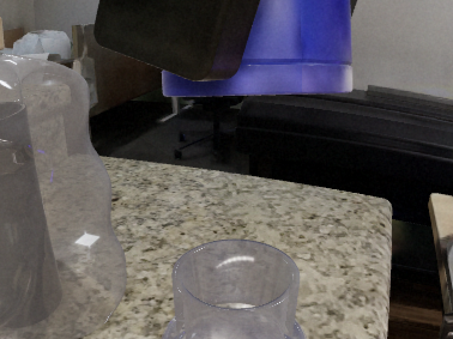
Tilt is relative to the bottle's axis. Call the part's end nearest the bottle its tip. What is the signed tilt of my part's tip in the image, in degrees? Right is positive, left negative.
4°
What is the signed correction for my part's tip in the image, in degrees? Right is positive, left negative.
-4°
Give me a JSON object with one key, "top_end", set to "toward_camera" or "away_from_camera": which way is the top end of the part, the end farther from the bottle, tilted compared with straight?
{"top_end": "away_from_camera"}
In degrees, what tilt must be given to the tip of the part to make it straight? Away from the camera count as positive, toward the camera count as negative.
+10°
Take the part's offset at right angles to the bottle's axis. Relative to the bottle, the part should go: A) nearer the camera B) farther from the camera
A
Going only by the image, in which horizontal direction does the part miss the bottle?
Rightward
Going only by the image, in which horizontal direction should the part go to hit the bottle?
Leftward
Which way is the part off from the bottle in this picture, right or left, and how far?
Right, 2.7 mm
